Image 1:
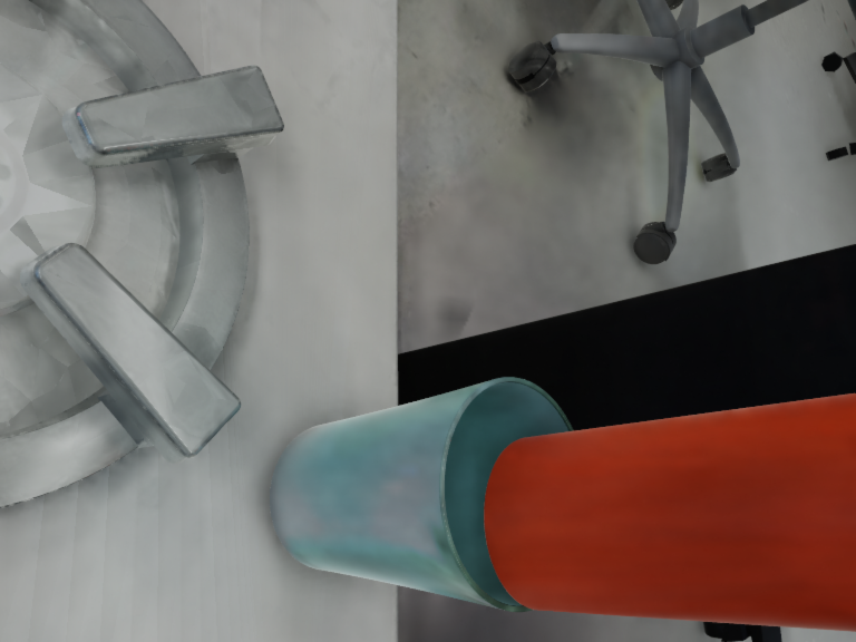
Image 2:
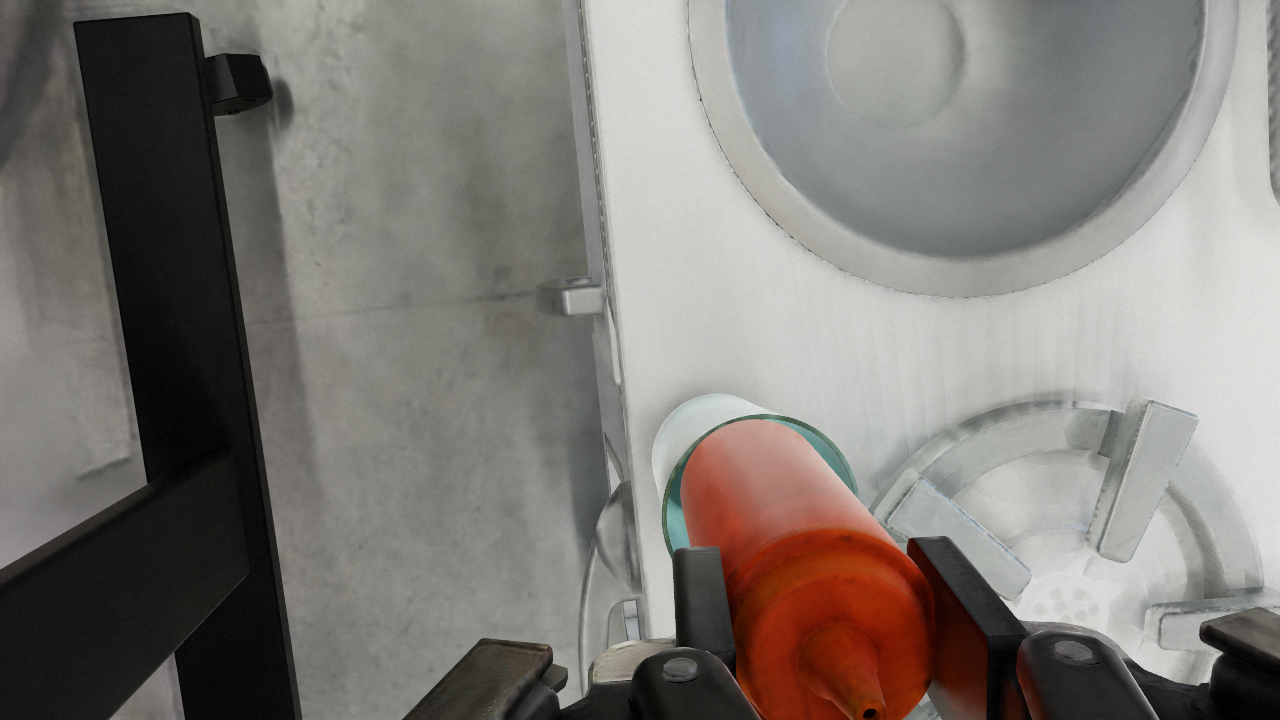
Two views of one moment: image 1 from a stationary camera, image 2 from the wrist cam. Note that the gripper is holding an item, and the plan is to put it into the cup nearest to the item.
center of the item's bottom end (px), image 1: [533, 521]
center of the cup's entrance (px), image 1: [522, 489]
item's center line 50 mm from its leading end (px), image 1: [789, 511]
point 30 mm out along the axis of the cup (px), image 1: [652, 485]
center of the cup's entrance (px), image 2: [761, 514]
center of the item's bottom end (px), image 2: [753, 490]
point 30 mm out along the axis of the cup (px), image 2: [791, 551]
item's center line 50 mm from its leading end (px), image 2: [789, 563]
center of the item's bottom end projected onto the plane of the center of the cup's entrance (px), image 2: [752, 489]
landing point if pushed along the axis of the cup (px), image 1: [529, 521]
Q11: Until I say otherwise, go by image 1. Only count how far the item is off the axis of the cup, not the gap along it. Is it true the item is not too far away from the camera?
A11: No
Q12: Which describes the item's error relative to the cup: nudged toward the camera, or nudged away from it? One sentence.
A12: It's nudged away from the camera.
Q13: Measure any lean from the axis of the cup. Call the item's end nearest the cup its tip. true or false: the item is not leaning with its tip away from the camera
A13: true
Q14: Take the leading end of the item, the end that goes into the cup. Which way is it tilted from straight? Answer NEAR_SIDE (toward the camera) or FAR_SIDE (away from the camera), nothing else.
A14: NEAR_SIDE
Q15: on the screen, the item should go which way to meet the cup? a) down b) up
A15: b
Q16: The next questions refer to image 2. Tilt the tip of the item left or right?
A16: Left
